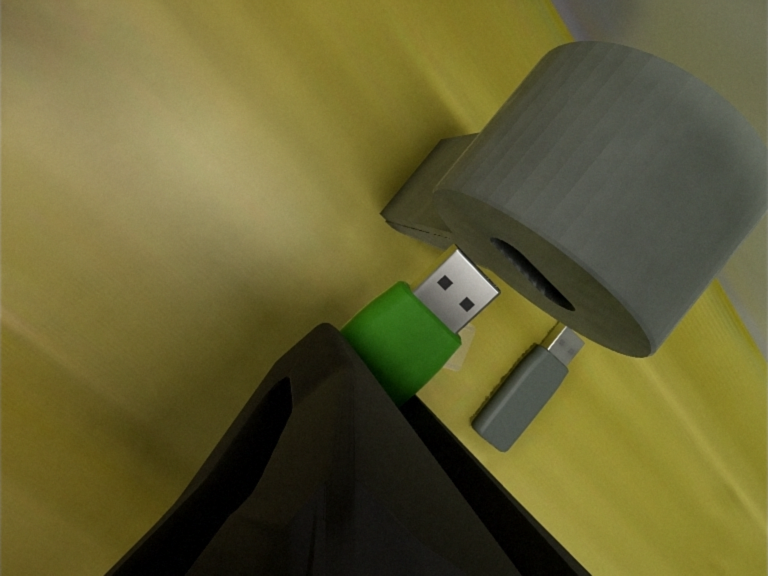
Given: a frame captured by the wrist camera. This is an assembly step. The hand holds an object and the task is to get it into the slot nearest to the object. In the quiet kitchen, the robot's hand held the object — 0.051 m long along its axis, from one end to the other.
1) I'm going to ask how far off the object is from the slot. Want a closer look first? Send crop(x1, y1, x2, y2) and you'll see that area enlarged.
crop(300, 100, 690, 490)
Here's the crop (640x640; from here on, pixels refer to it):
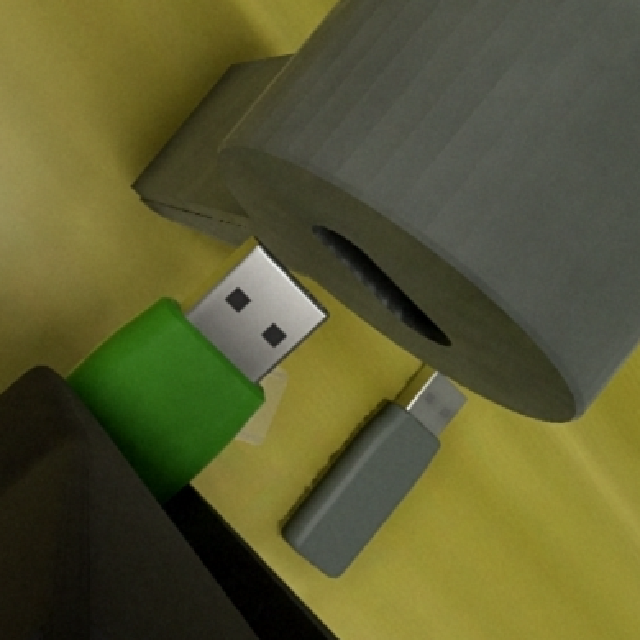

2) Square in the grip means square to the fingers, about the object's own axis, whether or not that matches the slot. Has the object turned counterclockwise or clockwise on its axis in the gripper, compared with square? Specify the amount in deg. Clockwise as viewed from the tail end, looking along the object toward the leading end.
Counterclockwise, 9 deg

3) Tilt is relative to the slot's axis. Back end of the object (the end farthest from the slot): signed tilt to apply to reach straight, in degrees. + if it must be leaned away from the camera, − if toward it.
-11°

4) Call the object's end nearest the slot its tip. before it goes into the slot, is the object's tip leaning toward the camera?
yes

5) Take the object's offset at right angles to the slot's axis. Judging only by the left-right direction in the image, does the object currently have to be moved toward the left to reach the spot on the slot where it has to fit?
No

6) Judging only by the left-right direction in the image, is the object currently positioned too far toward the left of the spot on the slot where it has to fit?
Yes

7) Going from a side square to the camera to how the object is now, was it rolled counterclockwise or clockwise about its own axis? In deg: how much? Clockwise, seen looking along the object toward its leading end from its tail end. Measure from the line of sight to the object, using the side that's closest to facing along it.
Clockwise, 18 deg

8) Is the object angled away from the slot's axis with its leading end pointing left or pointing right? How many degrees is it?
Right, 8 deg

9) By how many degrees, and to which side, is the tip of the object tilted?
8° to the right

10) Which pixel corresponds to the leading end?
(292, 274)

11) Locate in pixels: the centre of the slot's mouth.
(381, 287)

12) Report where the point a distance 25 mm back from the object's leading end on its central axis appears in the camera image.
(132, 424)

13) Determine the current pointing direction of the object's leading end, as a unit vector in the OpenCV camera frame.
[0.71, -0.68, -0.17]

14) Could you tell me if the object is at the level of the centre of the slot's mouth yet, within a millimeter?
No

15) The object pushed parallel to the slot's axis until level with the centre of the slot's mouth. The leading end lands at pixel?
(321, 239)

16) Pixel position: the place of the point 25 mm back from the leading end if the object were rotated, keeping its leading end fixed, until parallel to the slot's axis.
(149, 450)

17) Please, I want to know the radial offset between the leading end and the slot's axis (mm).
8.4 mm
